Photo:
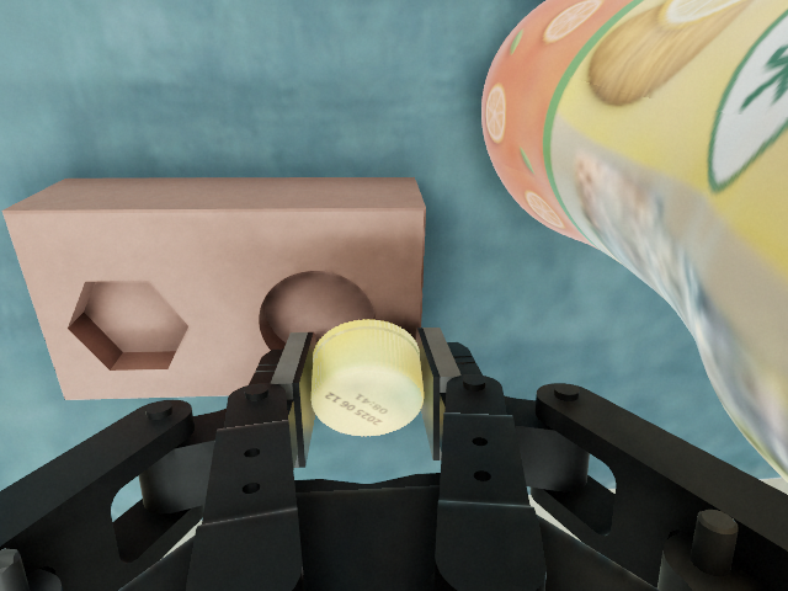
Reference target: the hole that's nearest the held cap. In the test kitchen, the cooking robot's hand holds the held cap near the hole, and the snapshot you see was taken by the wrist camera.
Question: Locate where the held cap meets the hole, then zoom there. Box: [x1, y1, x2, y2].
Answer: [250, 130, 600, 480]
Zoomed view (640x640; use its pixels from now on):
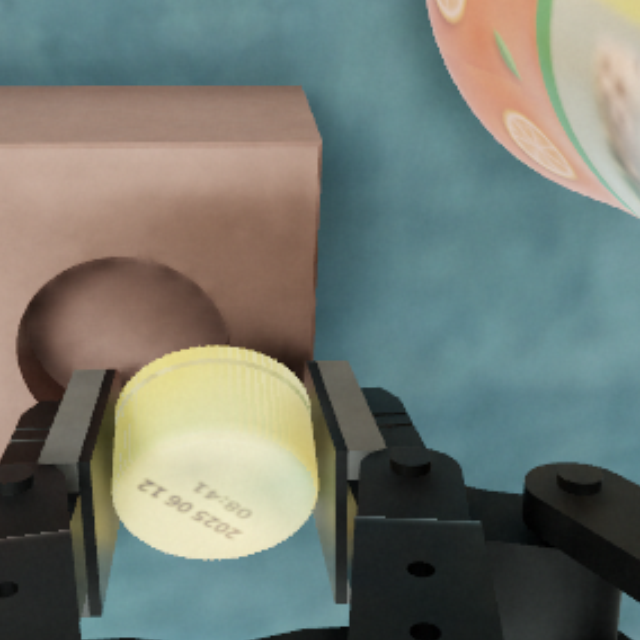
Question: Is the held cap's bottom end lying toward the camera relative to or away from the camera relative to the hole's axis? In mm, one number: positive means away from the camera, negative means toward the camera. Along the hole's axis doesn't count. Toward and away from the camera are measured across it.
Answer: 5
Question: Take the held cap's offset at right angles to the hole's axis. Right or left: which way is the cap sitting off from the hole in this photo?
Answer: right
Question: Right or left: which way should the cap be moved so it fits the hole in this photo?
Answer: left
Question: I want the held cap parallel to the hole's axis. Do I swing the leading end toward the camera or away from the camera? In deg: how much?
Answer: 13° away
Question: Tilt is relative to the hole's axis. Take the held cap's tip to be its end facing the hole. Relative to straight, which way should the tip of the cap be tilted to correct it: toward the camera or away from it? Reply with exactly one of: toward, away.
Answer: away
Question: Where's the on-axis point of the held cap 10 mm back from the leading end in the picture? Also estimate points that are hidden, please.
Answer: [215, 466]
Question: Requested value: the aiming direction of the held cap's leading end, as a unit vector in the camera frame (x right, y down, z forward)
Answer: [-0.06, -0.64, 0.77]
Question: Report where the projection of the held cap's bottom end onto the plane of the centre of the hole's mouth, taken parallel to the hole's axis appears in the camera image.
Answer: [213, 384]
